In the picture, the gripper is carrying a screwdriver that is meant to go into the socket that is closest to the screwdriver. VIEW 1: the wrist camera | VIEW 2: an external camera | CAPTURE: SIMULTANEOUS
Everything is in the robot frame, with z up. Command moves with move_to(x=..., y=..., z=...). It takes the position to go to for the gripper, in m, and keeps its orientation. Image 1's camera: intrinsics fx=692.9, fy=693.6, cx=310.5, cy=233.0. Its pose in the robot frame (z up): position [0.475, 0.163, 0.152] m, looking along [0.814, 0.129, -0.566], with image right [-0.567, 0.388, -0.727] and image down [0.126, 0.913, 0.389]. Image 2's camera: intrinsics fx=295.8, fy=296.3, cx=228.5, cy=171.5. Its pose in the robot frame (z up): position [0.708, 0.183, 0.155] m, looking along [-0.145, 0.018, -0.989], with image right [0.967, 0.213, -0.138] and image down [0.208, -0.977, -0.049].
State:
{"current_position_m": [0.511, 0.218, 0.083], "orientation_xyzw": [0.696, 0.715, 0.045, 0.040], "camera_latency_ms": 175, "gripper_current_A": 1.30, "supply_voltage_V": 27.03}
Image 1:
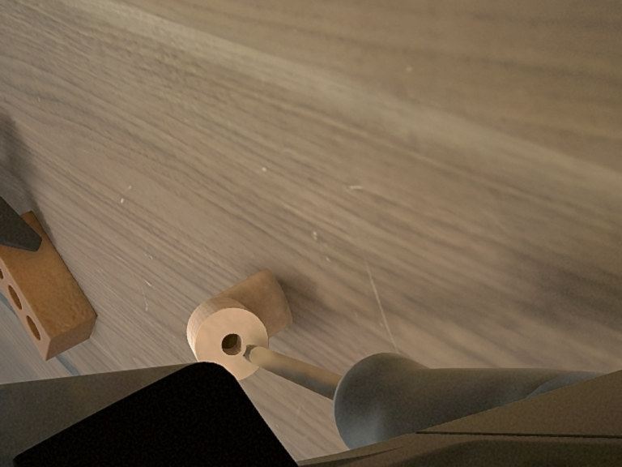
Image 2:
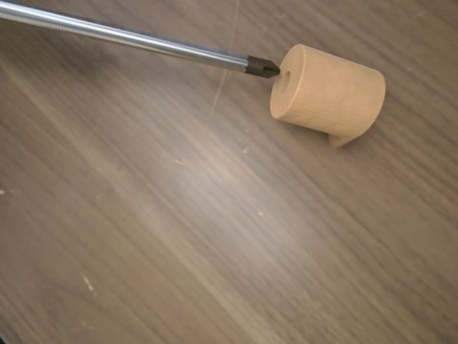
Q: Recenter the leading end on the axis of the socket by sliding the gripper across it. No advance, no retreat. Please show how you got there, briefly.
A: Now at [0.511, 0.218, 0.083]
Move by [0.002, -0.005, 0.004]
x: 0.511 + 0.002 = 0.513
y: 0.218 - 0.005 = 0.213
z: 0.083 + 0.004 = 0.087
Answer: move_to(x=0.513, y=0.213, z=0.087)
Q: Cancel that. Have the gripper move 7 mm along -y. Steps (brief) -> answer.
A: Now at [0.511, 0.218, 0.083]
Move by [0.000, -0.007, 0.000]
x: 0.511 + 0.000 = 0.511
y: 0.218 - 0.007 = 0.211
z: 0.083 + 0.000 = 0.083
Answer: move_to(x=0.511, y=0.211, z=0.083)
